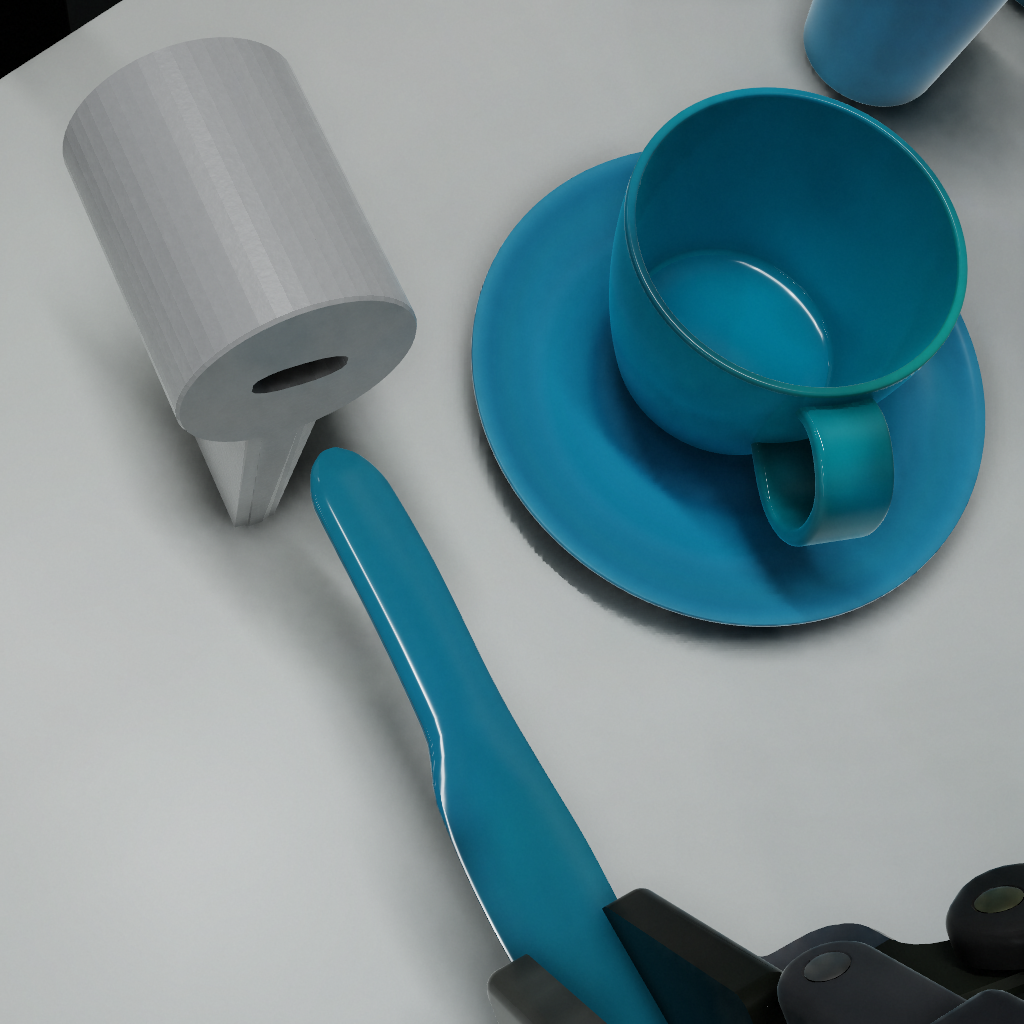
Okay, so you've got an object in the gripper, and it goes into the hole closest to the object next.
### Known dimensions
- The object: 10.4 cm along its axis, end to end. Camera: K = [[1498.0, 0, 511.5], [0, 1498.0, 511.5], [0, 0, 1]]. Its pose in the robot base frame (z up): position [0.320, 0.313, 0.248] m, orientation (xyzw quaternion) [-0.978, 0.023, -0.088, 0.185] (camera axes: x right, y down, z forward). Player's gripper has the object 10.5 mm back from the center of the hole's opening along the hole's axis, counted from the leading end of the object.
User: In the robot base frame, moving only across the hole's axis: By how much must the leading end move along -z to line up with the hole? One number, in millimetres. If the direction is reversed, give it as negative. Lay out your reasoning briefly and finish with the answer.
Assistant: Move right ≈ 1.0 mm, along [0.91, 0.35, 0.22]
Move to the far side ≈ -5.3 mm, along [0.20, 0.08, -0.98]
z: 1.0 × 0.22 + -5.3 × -0.98 = 5.4 mm
Answer: -5.4
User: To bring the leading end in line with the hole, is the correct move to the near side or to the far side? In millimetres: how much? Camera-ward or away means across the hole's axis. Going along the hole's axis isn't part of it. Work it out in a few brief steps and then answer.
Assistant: Leading end at x=328, y=451, hole at x=300, y=374
Gap along the axis ≈ 10.5 mm
Pushed straight in, it lands at x=300, y=390
Its miss has a component of 14.7 px to the far side
Scale that way ≈ 2.77 px/mm
Offset = 14.7 / 2.77 = 5.3 mm
Answer: near side, 5.3 mm
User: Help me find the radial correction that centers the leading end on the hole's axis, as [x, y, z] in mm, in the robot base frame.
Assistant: [-0.2, -0.1, 5.4]
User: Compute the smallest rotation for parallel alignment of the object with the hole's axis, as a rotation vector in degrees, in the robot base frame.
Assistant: [4, 2, -1]
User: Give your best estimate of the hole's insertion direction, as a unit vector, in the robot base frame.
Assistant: [-0.36, 0.93, 0.00]
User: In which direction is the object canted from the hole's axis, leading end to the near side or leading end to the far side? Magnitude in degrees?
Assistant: far side, 5 deg
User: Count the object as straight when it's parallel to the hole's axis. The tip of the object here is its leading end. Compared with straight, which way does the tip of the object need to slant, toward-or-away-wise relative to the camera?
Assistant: Toward the camera
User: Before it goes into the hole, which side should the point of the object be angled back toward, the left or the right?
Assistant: It should be angled back toward the right.
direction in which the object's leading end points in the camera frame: [-0.46, -0.82, 0.34]
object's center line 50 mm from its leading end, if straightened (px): x=474, y=764
